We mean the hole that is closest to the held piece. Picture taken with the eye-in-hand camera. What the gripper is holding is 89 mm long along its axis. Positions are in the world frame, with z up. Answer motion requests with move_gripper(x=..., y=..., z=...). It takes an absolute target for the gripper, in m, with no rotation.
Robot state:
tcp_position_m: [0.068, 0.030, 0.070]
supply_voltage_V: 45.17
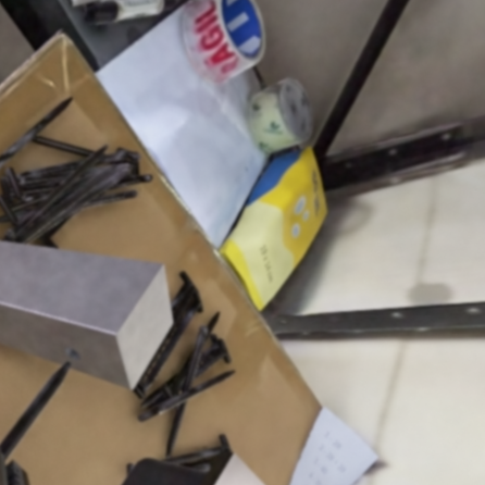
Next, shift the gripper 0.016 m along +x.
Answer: move_gripper(x=0.084, y=0.030, z=0.070)
